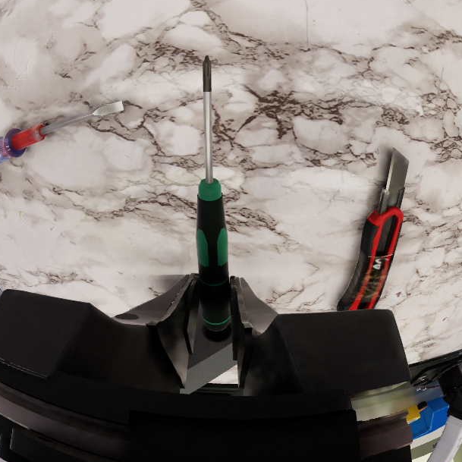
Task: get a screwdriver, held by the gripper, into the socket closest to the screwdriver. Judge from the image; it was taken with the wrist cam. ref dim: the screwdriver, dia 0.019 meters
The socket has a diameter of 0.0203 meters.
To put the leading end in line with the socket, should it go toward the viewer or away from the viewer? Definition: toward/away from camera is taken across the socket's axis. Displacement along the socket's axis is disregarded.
away

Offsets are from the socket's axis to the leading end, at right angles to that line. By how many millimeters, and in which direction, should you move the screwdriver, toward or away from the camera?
1.7 mm away from the camera

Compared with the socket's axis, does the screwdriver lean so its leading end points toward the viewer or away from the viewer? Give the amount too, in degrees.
5° away

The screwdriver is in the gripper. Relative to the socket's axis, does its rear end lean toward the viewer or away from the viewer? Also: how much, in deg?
5° toward

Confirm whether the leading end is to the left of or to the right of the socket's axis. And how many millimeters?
0.3 mm left
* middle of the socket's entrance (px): [217, 329]
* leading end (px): [216, 321]
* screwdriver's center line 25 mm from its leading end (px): [215, 299]
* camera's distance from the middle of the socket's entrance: 18.7 cm
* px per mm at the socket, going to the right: 1.4
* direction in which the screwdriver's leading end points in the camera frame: [-0.02, 0.77, 0.64]
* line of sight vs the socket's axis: 35°
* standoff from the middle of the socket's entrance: 12.1 mm
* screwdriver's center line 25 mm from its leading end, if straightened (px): [214, 297]
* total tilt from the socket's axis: 5°
